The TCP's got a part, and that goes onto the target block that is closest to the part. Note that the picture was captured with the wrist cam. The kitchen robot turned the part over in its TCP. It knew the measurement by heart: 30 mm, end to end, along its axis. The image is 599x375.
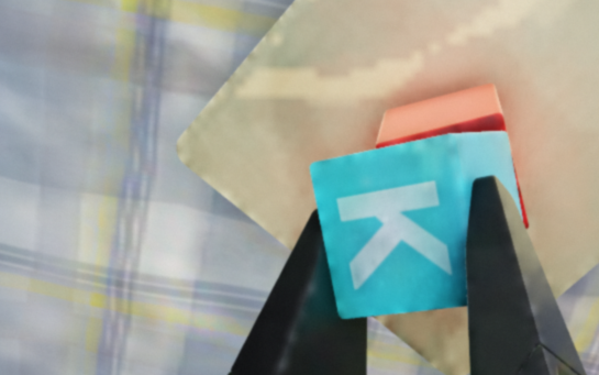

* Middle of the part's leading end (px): [455, 211]
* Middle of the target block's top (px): [453, 189]
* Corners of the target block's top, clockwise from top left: [372, 145], [502, 111], [530, 230], [409, 260]
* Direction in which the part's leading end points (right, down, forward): [0.38, -0.14, 0.91]
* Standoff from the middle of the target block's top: 13.9 mm
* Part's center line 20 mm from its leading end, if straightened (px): [457, 252]
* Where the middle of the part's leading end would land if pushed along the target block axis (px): [455, 187]
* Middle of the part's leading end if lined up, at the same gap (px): [454, 212]
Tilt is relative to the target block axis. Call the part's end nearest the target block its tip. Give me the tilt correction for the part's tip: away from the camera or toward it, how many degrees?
Toward the camera, 16°
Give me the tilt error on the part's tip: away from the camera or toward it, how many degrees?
Away from the camera, 16°
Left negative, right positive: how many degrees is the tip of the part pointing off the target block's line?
22°
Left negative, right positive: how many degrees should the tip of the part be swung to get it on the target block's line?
-22°
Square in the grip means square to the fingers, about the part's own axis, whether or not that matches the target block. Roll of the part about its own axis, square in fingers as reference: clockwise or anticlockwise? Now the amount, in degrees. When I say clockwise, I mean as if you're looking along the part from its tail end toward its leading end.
1 degree clockwise
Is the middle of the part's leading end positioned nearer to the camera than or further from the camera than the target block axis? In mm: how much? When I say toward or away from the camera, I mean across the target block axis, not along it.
0.3 mm nearer
